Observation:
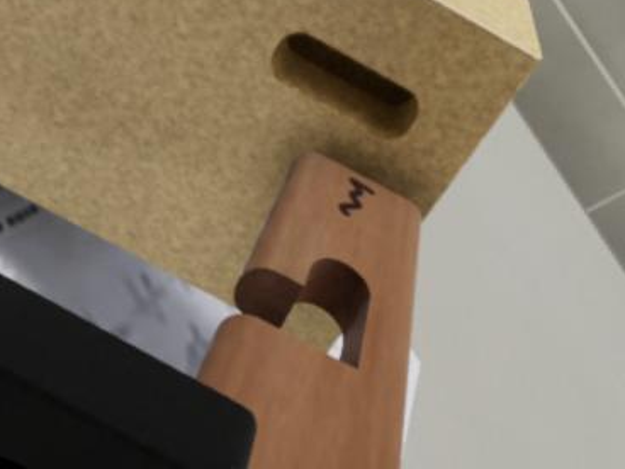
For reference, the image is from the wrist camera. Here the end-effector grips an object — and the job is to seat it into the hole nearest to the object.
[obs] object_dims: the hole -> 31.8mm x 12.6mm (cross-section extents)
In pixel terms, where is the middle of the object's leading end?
[354, 196]
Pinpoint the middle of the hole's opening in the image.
[344, 86]
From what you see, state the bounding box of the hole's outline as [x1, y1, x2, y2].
[270, 32, 418, 139]
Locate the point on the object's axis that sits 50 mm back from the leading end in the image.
[308, 378]
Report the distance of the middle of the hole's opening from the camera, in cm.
15.4 cm
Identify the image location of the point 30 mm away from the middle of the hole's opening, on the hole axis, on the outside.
[318, 170]
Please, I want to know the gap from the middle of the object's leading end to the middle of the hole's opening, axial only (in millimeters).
6.3 mm
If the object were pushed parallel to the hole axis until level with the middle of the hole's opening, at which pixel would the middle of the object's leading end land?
[358, 178]
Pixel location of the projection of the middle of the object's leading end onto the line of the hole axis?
[340, 101]
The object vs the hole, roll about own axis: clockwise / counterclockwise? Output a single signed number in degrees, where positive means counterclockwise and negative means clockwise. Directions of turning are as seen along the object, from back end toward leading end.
3
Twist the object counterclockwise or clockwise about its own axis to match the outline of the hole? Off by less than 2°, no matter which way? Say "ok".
clockwise
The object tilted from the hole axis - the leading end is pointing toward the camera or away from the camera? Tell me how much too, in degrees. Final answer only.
away, 6°
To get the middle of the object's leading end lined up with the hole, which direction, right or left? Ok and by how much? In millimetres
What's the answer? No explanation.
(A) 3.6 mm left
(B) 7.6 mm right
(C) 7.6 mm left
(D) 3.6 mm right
C
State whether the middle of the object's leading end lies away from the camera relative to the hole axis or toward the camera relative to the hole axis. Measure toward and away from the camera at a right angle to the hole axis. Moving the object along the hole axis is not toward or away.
away
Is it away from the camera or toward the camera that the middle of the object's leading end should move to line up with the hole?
toward
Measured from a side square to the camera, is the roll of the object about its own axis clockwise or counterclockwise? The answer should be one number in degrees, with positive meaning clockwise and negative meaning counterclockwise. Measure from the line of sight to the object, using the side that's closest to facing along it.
14
